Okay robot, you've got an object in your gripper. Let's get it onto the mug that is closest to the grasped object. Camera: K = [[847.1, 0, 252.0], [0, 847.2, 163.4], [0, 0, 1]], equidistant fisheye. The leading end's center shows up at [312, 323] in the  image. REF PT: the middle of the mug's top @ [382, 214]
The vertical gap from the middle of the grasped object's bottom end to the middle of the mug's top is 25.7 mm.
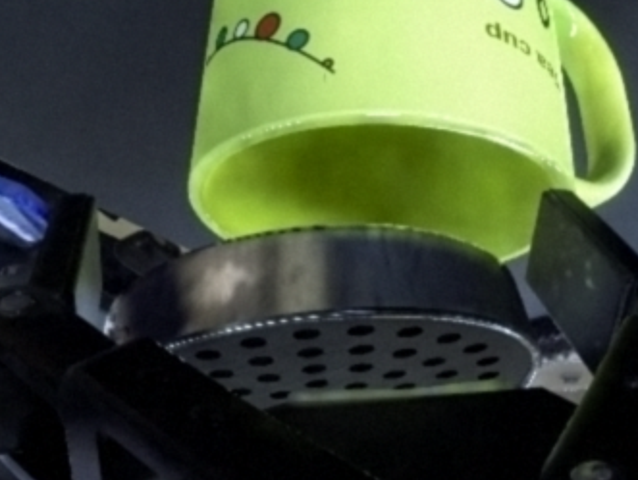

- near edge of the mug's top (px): [393, 114]
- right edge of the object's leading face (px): [513, 300]
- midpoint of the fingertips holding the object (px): [313, 209]
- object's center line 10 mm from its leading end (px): [317, 367]
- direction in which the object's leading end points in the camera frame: [-0.06, -0.83, 0.56]
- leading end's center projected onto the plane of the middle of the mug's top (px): [318, 211]
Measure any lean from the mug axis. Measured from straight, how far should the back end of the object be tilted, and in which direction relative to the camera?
6°, away from the camera
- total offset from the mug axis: 14.2 mm
